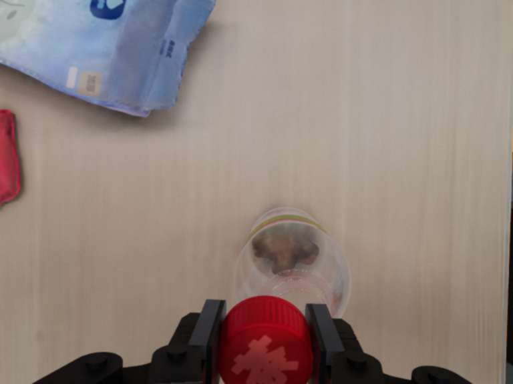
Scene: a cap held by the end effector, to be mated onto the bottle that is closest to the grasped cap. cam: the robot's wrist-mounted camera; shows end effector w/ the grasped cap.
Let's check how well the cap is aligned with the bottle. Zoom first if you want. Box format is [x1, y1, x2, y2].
[150, 154, 380, 384]
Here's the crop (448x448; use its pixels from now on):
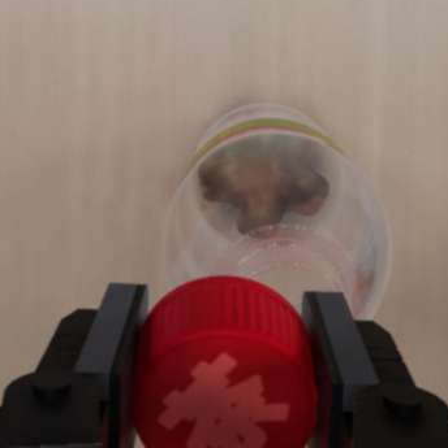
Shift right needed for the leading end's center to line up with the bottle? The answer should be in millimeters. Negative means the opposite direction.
11.6
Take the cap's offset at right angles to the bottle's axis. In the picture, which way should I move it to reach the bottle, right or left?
right
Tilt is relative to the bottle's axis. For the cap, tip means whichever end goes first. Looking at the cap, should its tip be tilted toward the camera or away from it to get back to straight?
away
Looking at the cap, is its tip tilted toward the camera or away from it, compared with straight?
toward
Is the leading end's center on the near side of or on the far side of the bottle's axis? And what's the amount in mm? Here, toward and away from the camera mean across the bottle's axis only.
0.6 mm to the near side
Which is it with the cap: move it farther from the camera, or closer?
Move it farther from the camera, 0.6 mm.
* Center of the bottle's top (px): (288, 327)
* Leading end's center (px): (224, 352)
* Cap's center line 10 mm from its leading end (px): (223, 388)
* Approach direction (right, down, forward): [0.05, -0.02, 1.00]
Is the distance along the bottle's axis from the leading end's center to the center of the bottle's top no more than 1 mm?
No
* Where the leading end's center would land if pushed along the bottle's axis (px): (226, 324)
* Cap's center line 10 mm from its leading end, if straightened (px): (221, 374)
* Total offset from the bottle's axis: 11.6 mm
